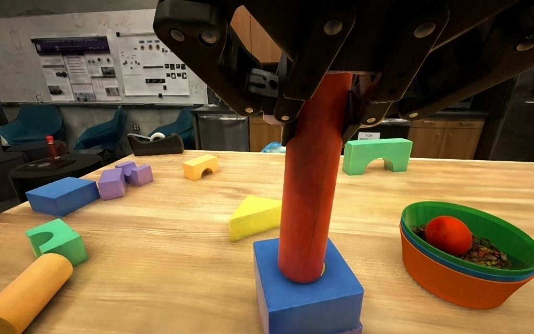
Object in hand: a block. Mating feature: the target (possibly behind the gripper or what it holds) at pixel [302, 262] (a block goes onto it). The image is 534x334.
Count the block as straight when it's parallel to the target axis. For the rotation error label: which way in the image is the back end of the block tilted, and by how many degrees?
Right, 3°

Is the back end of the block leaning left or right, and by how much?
Right, 3°

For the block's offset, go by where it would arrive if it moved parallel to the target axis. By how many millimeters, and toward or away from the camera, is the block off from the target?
5.8 mm toward the camera.

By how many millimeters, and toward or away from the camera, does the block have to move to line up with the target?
5.8 mm away from the camera.

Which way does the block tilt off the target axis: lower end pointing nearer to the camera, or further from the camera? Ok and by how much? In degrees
1° further

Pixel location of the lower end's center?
(299, 264)

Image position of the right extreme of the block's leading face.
(322, 268)

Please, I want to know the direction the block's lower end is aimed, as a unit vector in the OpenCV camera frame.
[-0.04, 0.92, 0.39]

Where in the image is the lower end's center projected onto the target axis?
(302, 260)

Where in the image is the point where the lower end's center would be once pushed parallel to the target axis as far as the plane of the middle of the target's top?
(299, 267)

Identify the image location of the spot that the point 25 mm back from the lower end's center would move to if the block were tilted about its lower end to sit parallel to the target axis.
(301, 240)
